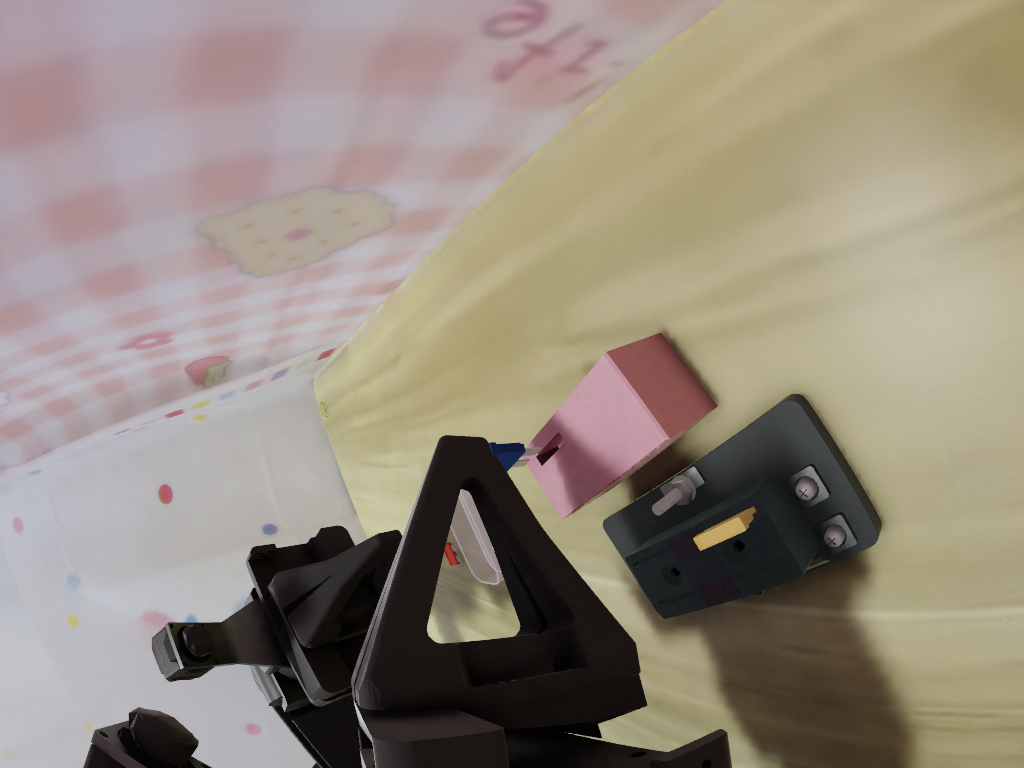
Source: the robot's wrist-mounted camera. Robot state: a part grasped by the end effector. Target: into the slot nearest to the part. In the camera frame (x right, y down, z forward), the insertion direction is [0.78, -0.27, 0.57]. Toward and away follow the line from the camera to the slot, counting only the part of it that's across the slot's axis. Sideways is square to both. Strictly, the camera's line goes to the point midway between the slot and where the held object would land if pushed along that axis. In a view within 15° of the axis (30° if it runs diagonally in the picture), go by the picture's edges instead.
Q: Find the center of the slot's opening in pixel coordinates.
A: (550, 449)

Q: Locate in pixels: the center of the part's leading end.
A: (532, 457)

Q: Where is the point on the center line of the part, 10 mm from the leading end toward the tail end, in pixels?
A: (504, 459)

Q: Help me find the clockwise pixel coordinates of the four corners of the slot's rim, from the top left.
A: (558, 431), (565, 441), (541, 466), (535, 456)

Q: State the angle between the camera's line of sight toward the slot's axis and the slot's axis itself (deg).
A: 54 deg

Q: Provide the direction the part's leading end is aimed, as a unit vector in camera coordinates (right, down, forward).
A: [0.90, 0.00, 0.44]

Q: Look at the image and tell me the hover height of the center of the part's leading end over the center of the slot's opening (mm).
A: 8 mm

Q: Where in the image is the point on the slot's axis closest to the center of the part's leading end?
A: (532, 458)

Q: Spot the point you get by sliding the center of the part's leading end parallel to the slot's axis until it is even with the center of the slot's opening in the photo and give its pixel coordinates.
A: (550, 448)

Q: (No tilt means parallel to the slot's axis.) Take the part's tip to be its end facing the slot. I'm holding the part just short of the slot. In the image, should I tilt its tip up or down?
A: Up

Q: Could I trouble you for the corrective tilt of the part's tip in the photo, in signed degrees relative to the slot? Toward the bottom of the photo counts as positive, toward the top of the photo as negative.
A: -18°

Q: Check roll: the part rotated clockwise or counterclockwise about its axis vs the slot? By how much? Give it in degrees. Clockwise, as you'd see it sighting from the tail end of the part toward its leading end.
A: Clockwise, 1 deg

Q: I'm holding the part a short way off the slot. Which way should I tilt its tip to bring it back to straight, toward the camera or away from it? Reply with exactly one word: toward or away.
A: away

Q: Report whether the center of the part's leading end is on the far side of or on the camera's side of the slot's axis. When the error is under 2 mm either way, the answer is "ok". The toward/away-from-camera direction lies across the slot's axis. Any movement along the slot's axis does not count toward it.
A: ok

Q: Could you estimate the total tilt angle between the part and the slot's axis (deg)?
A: 18 deg
